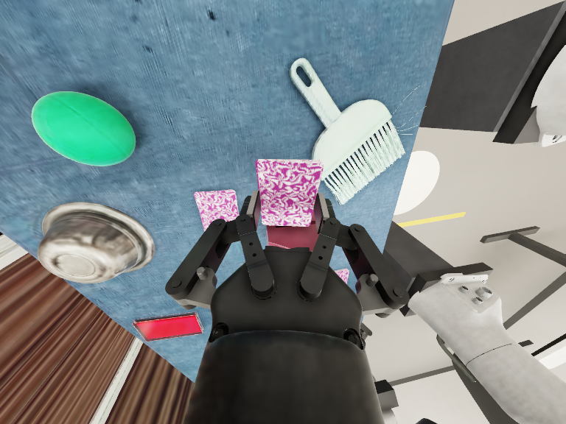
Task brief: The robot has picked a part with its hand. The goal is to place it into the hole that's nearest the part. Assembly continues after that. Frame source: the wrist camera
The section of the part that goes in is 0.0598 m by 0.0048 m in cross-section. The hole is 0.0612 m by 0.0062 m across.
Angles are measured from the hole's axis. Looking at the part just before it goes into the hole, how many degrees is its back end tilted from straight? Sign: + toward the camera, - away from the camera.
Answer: +5°

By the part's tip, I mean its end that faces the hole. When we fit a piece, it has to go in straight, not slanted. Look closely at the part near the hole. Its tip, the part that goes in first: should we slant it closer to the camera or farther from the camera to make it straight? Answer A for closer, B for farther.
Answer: A

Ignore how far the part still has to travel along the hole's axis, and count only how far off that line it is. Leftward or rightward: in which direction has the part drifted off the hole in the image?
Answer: Leftward

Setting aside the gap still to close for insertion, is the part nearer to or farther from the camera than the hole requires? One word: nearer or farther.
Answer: nearer

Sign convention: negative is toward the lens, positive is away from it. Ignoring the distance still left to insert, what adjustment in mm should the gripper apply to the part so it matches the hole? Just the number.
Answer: 13.1

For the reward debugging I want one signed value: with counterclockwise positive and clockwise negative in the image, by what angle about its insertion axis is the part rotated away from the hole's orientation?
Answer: -10°
